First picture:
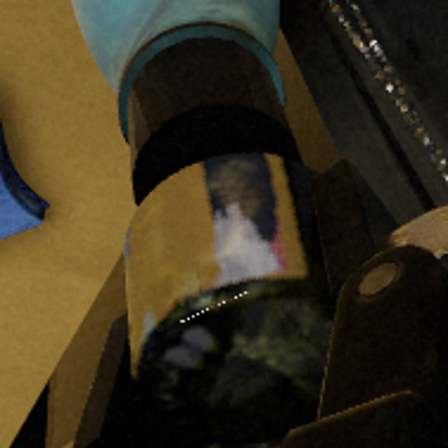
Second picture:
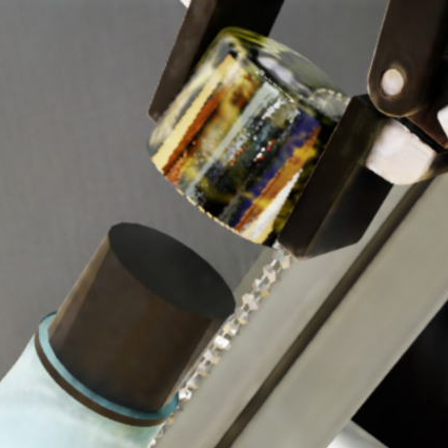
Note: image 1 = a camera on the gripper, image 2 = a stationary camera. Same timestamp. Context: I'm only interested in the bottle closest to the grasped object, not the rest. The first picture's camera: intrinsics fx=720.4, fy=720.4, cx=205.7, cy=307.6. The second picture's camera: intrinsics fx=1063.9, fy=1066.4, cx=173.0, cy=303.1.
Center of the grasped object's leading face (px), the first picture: [236, 245]
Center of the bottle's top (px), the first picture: [218, 182]
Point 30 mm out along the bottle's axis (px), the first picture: [240, 283]
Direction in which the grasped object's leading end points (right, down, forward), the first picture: [-0.12, -0.73, 0.67]
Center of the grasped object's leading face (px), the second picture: [219, 191]
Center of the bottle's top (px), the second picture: [173, 268]
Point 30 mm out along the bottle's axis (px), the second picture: [245, 160]
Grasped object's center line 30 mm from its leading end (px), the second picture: [303, 79]
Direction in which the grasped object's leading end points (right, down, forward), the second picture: [-0.56, 0.73, 0.38]
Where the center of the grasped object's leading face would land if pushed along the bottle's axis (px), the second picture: [170, 266]
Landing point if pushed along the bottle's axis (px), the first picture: [220, 178]
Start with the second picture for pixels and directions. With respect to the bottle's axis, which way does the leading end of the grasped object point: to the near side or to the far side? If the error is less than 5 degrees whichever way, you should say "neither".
neither
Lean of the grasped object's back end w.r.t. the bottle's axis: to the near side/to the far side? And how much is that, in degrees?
Far side, 1 degree
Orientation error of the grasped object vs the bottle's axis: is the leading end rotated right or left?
Left
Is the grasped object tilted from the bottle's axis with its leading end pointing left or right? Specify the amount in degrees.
Left, 3 degrees
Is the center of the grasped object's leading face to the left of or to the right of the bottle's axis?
Left
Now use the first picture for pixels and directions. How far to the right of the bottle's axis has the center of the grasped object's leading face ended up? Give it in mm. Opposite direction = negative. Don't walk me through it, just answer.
0.7
